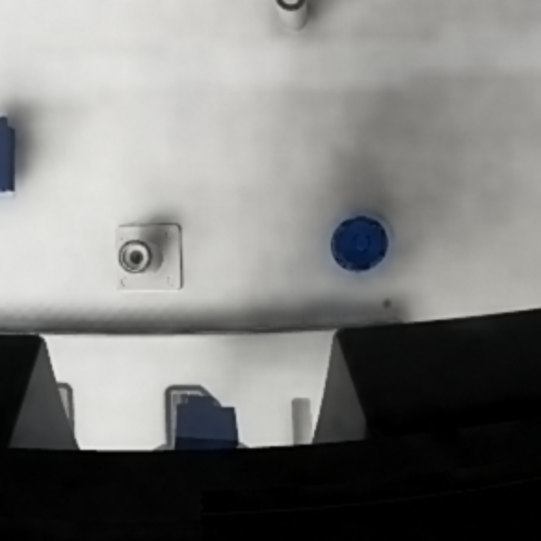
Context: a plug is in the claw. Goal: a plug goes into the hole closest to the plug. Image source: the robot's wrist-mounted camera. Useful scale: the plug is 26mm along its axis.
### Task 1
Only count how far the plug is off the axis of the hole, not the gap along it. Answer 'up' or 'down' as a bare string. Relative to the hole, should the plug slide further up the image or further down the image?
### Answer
down

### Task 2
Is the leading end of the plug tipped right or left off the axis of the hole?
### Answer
Left

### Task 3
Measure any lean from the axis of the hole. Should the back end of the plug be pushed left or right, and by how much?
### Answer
Left, 9°

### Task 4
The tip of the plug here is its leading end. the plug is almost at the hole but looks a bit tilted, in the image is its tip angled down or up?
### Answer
its tip is angled up.

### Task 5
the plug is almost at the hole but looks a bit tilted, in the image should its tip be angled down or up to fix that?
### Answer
its tip should be angled down.

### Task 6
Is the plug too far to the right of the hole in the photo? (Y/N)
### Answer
Y

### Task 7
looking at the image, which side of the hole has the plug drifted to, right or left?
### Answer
right

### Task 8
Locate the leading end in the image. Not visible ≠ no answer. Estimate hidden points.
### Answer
(201, 428)

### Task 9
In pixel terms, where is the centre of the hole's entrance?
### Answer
(192, 429)

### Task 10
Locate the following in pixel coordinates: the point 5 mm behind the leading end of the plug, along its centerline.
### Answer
(202, 438)

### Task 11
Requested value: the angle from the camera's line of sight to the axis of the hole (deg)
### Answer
15°

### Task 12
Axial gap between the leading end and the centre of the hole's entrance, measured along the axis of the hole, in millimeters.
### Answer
Unclear from nearly end-on: about 17 to 38 mm. A side view would help.

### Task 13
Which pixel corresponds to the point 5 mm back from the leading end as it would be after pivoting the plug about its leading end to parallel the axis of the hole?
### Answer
(198, 432)

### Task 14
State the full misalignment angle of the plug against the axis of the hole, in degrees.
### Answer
17°
